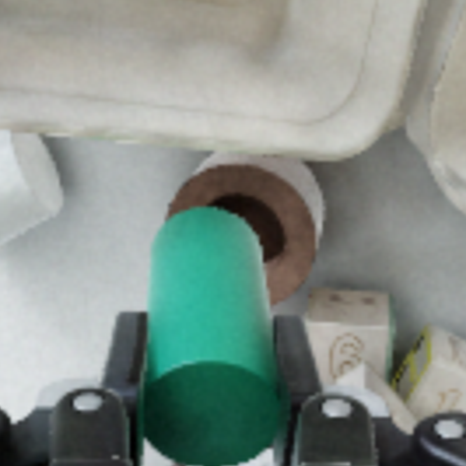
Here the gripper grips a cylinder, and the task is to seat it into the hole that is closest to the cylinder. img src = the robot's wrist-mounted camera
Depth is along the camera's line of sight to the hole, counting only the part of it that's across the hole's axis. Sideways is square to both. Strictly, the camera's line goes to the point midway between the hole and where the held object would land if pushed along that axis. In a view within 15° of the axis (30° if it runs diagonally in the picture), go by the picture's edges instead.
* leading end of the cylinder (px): (205, 256)
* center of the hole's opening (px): (239, 239)
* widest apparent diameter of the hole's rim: 95 px
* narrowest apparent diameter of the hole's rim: 87 px
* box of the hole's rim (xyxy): [193, 194, 285, 283]
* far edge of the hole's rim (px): (217, 277)

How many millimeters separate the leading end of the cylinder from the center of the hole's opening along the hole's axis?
Unclear at this size: about 31 to 56 mm. A closer look would settle it.
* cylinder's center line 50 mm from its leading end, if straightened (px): (154, 342)
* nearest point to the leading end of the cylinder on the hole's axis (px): (208, 299)

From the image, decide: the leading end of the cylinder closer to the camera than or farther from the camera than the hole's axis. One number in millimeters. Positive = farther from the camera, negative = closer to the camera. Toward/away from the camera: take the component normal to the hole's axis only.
-10.2

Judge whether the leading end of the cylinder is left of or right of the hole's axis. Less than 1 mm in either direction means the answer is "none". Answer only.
left

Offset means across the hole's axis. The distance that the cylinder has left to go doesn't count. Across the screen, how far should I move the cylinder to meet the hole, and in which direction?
5.8 mm to the right

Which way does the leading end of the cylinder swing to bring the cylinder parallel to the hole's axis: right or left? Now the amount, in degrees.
right, 16°

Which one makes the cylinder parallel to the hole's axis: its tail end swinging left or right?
left

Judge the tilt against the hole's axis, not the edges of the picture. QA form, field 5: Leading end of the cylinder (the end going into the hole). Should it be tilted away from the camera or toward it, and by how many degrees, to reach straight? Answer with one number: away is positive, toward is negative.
4°

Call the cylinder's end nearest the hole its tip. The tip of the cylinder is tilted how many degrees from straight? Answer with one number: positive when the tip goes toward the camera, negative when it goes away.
+4°
